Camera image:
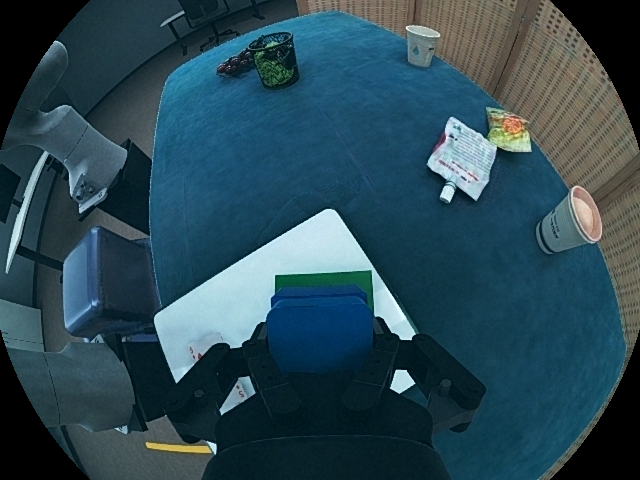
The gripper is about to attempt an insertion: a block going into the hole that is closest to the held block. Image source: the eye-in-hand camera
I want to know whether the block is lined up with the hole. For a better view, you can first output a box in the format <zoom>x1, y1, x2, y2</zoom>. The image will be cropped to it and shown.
<zoom>270, 250, 400, 380</zoom>
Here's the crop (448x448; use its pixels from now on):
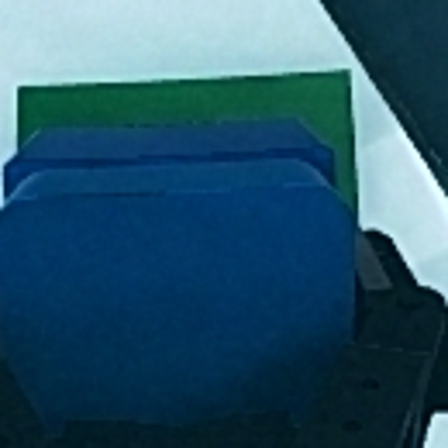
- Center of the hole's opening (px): (182, 248)
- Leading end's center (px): (174, 251)
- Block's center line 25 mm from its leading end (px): (175, 289)
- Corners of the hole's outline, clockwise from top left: (58, 127), (305, 117), (315, 368), (60, 370)
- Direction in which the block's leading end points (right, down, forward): [0.00, 0.03, 1.00]

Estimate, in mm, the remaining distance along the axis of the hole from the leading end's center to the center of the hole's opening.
Hard to tell when looking along the axis: roughly 0 to 22 mm. A side view would settle it.
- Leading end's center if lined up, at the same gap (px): (173, 250)
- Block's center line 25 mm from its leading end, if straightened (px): (159, 255)
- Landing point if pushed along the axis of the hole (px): (183, 249)

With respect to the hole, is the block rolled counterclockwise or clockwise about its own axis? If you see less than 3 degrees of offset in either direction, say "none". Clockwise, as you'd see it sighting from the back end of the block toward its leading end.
none

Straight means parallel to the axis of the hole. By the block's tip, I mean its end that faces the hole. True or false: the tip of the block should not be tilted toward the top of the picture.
True

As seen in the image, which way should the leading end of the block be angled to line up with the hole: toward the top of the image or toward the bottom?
bottom

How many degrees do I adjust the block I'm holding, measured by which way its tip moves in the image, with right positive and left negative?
7.3°
